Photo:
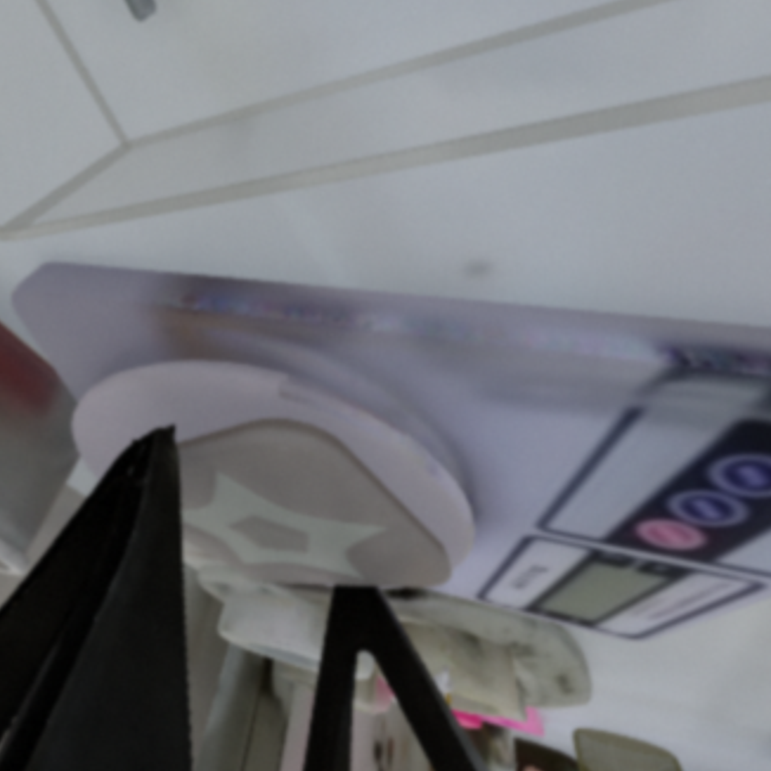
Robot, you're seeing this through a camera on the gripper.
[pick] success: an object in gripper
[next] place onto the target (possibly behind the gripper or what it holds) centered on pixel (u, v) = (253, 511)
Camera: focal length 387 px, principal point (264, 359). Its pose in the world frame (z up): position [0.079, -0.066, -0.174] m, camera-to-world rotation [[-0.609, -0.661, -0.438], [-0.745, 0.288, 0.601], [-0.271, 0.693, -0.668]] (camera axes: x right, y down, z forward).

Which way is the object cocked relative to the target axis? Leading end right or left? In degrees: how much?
left, 3°
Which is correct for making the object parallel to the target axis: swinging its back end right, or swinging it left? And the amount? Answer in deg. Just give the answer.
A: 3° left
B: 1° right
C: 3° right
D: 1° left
A
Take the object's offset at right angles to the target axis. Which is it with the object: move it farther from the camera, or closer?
Move it farther from the camera, 15.7 mm.
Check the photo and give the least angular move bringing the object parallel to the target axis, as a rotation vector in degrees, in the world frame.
[-2, 2, 0]
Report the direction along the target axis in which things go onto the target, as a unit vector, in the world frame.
[0.00, 0.00, -1.00]
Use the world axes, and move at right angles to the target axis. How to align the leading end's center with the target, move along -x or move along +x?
-x
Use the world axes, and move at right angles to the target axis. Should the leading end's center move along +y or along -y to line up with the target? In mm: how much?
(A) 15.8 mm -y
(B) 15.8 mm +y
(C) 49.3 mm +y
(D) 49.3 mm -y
B
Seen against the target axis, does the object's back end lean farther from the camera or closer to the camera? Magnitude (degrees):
0°
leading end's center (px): (275, 512)
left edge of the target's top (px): (75, 452)
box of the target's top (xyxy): [70, 375, 475, 590]
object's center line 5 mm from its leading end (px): (271, 529)
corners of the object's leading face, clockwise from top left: (100, 464), (306, 402), (463, 563), (260, 563)
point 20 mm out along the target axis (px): (233, 577)
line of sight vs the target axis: 69°
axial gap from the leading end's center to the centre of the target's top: 4.3 mm
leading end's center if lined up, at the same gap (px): (249, 524)
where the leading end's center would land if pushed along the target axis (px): (279, 497)
